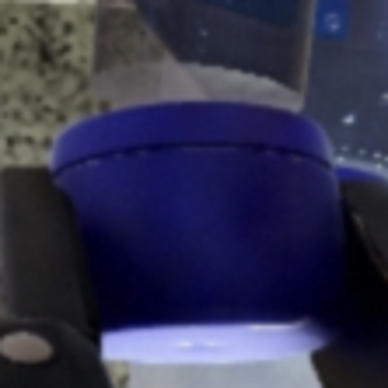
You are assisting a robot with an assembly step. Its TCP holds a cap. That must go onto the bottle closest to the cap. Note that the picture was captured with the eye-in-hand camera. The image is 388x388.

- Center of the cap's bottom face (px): (187, 139)
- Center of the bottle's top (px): (195, 96)
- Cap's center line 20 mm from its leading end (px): (196, 328)
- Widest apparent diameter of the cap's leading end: 278 px
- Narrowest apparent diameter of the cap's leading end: 75 px
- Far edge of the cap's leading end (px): (184, 174)
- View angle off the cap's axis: 74°
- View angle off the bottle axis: 74°
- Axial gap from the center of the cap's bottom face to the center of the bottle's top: 5 mm
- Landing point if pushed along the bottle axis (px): (192, 92)
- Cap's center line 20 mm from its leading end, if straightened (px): (168, 327)
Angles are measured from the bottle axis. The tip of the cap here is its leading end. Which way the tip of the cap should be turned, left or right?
It should be turned to the right.
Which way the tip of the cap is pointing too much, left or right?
It points too much to the left.
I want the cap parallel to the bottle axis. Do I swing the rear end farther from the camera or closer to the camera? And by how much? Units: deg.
Farther, 1°
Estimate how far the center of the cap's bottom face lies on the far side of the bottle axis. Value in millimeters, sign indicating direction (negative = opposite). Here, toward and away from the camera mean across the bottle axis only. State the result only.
-2
